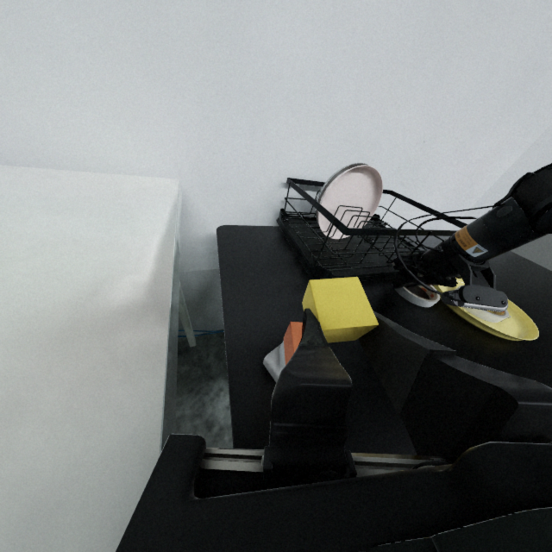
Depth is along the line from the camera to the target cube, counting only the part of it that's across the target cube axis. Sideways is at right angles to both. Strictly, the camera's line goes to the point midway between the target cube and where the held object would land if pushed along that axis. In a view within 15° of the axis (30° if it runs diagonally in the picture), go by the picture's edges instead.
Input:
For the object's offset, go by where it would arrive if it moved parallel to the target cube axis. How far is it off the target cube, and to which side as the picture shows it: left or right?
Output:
3 mm to the right
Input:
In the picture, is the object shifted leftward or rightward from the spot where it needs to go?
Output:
It's shifted rightward.
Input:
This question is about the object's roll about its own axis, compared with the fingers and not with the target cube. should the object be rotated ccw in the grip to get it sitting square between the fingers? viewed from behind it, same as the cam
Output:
no
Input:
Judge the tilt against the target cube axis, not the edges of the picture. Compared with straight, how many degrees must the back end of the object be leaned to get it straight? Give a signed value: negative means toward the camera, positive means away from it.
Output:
+15°
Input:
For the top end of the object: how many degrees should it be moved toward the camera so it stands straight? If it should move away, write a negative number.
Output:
-15°
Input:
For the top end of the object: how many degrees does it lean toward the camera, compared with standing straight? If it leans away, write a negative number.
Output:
+15°
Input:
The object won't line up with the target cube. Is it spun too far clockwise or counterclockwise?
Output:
It's spun 4° too far counterclockwise.
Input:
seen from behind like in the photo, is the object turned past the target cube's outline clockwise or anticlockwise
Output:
anticlockwise
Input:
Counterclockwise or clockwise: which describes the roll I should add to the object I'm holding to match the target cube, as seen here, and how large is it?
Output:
Clockwise, 4°.
